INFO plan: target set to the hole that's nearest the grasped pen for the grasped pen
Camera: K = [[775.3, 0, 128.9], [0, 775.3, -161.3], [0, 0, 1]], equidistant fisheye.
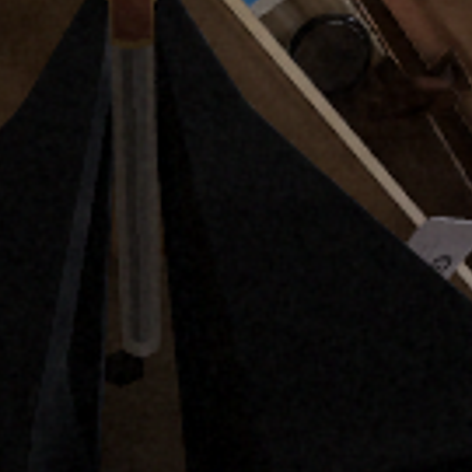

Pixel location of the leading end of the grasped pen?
(141, 345)

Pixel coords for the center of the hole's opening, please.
(121, 368)

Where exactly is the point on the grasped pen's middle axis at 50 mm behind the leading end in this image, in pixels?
(135, 141)

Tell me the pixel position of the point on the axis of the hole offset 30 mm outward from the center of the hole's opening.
(113, 271)

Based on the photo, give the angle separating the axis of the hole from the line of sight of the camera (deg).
37°

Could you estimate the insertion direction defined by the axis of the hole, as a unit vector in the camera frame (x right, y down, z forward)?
[0.04, 0.97, 0.24]

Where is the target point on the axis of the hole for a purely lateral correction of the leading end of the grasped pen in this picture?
(118, 328)

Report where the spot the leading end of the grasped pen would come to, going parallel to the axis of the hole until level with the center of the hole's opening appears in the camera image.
(143, 384)

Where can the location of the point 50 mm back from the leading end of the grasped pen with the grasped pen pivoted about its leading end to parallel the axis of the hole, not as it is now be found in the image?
(130, 142)

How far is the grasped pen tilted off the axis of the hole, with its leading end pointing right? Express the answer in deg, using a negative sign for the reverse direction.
-1

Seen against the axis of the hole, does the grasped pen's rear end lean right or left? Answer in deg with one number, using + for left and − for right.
-1

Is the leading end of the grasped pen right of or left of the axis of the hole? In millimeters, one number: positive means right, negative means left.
4.2

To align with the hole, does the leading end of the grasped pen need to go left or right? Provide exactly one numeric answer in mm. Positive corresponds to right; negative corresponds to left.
-4.2

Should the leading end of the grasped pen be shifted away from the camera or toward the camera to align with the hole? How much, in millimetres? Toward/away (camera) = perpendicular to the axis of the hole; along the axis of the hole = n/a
away, 4.8 mm

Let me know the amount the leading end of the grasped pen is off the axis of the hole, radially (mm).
6.4 mm
